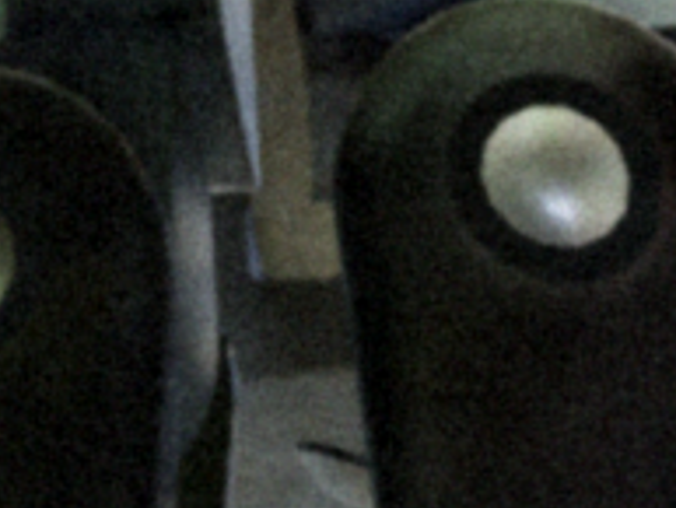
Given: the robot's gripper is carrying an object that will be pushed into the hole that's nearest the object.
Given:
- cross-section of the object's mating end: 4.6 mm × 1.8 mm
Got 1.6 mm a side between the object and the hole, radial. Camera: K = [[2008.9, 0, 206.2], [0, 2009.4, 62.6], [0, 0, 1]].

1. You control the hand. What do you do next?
Tilt the object's tail end 2 deg left and 7 deg towards the camera, pivoting on its leading end. Twist it 5 deg counterclockwise, as seen from its tail end. Move the object 3 mm away from the camera. Then slide it straight in.
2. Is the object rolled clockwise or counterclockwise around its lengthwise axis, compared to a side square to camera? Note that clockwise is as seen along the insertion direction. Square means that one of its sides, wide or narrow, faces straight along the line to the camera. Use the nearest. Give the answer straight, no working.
clockwise
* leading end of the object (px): [302, 269]
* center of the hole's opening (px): [312, 234]
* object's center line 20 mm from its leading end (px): [280, 66]
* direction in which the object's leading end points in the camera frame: [0.09, 0.59, 0.80]
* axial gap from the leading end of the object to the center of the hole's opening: 3 mm
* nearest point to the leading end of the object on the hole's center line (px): [308, 213]
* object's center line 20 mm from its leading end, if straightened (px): [272, 113]
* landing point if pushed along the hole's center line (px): [306, 289]
